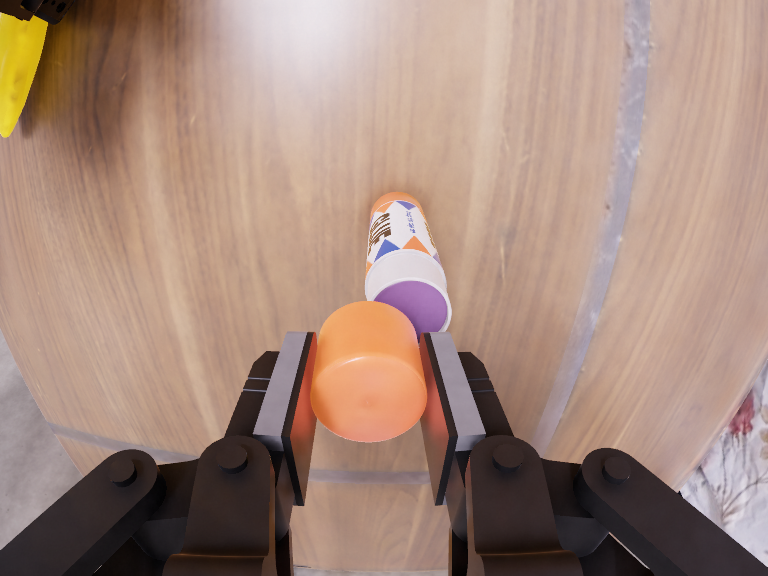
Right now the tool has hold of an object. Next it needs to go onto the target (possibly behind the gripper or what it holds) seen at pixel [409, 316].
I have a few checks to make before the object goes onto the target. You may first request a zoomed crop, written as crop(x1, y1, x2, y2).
crop(230, 230, 480, 480)
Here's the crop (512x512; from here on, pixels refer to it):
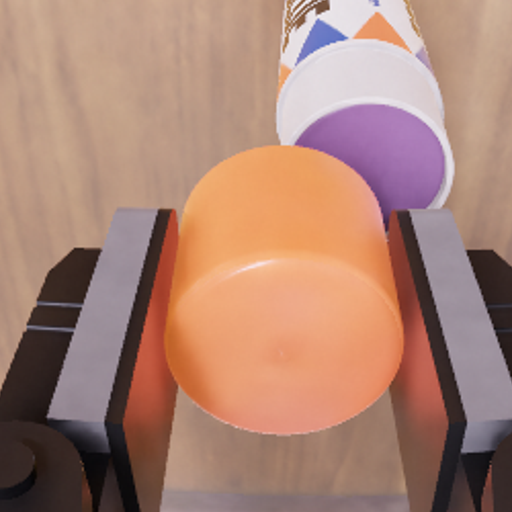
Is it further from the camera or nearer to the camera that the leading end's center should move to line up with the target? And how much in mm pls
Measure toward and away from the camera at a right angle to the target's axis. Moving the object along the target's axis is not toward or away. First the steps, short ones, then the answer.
Leading end at [282, 235], target at [367, 176]
Gap along the axis ≈ 9.0 mm
Pushed straight on, it lands at [283, 199]
Its miss has a component of 19.7 px further from the camera
Scale that way ≈ 5.92 px/mm
Offset = 19.7 / 5.92 = 3.3 mm
Answer: Nearer, 3.3 mm
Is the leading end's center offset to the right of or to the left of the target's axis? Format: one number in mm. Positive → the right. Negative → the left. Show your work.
Leading end at [282, 235], target at [367, 176]
Gap along the axis ≈ 9.0 mm
Pushed straight on, it lands at [283, 199]
Its miss has a component of 84.3 px to the left
Scale that way ≈ 7.04 px/mm
Offset = 84.3 / 7.04 = 12.0 mm
Answer: -12.0
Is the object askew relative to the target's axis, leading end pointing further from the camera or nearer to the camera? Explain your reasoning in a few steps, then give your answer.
Leading end at [282, 235]
20 mm back along its center line: [283, 329]
If it were straight, that would be at [277, 338]
The difference has a component of 8.9 px nearer to the camera
At about 6.39 px/mm, that's 8.9 / 6.39 = 1.4 mm
Its tail end leans asin(1.4 / 20) = 4° that way, so its leading end points further from the camera
Answer: Further
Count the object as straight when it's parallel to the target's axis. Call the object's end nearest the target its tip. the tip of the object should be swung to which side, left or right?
right
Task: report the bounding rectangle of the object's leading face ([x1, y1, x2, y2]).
[180, 144, 382, 315]
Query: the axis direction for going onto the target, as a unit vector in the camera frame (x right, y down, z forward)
[-0.01, -0.47, 0.88]
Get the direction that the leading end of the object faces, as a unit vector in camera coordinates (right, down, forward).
[-0.05, -0.40, 0.91]
